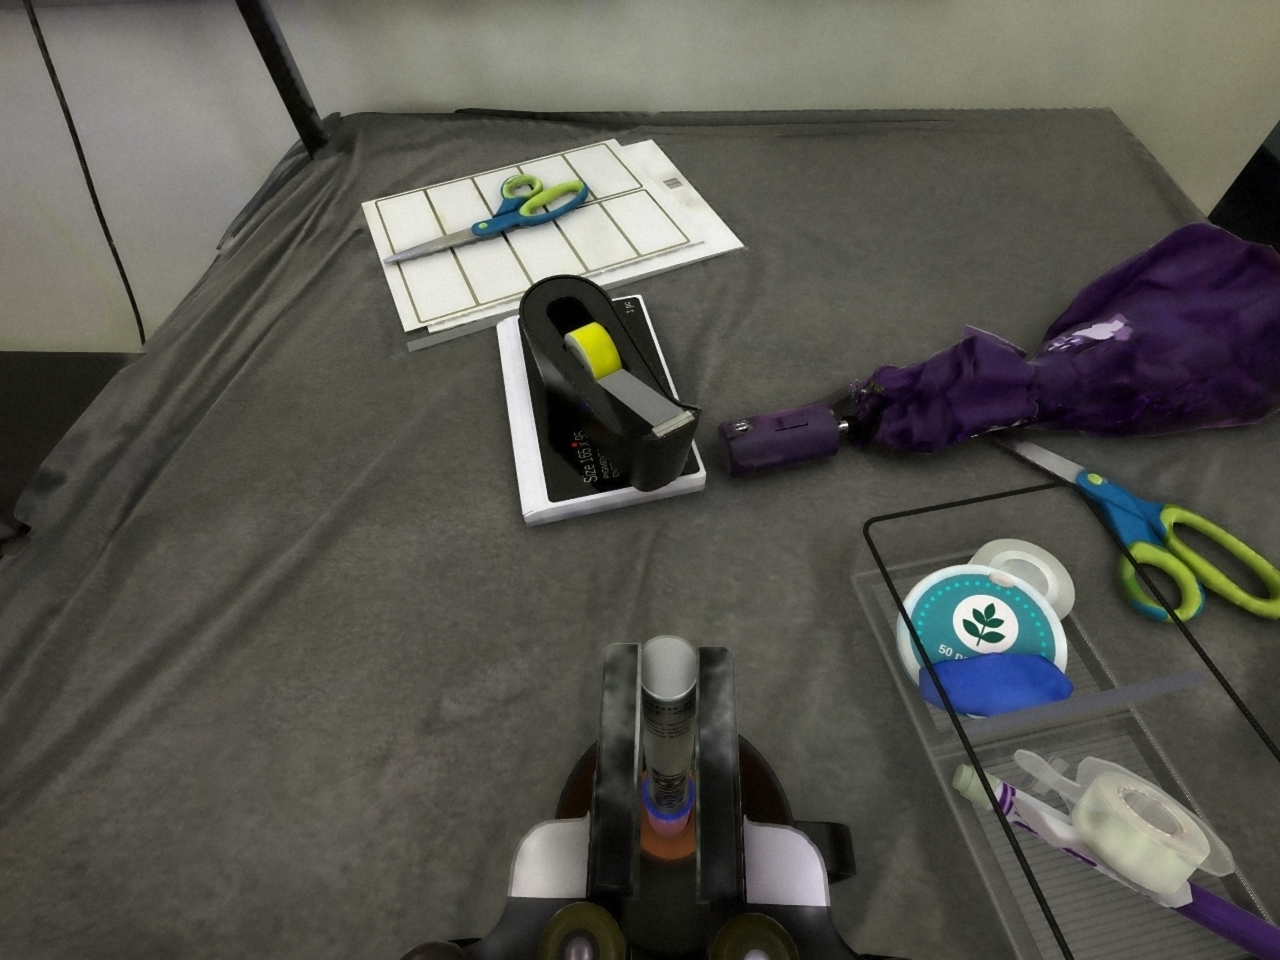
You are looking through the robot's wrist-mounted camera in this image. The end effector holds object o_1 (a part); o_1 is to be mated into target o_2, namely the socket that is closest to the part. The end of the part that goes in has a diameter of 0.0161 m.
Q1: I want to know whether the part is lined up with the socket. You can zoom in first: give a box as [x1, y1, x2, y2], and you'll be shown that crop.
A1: [600, 780, 700, 880]
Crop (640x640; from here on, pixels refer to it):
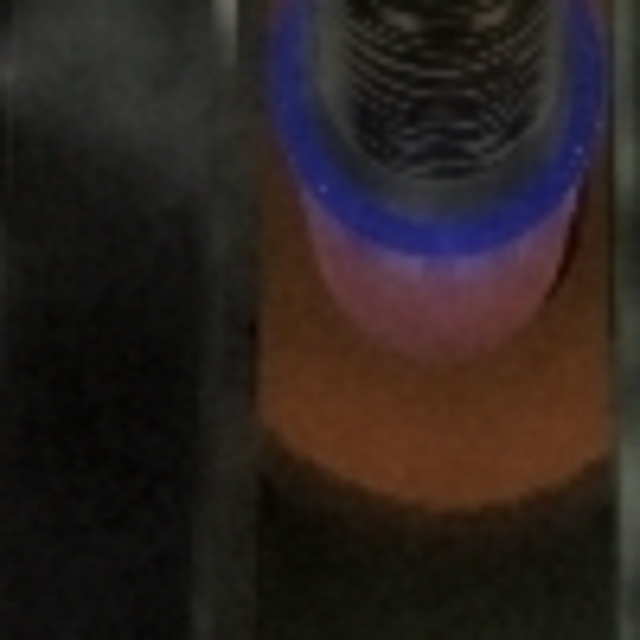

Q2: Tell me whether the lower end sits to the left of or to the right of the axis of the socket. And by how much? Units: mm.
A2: Left, 0.6 mm

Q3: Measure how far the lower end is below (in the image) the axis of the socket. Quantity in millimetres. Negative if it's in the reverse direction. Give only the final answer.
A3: 2.0

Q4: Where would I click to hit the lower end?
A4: (438, 217)

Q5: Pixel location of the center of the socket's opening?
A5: (446, 185)

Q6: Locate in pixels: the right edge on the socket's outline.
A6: (588, 184)

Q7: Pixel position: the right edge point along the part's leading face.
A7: (565, 216)

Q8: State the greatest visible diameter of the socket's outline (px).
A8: 315 px

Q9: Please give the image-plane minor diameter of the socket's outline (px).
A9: 281 px

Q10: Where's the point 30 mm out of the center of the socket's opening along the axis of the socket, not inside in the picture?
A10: (449, 94)

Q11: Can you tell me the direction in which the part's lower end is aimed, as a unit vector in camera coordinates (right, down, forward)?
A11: [0.04, 0.59, 0.81]

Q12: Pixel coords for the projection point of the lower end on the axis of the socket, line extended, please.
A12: (446, 180)

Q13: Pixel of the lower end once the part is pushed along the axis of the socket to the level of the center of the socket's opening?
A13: (438, 221)

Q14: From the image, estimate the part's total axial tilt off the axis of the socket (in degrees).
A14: 0°
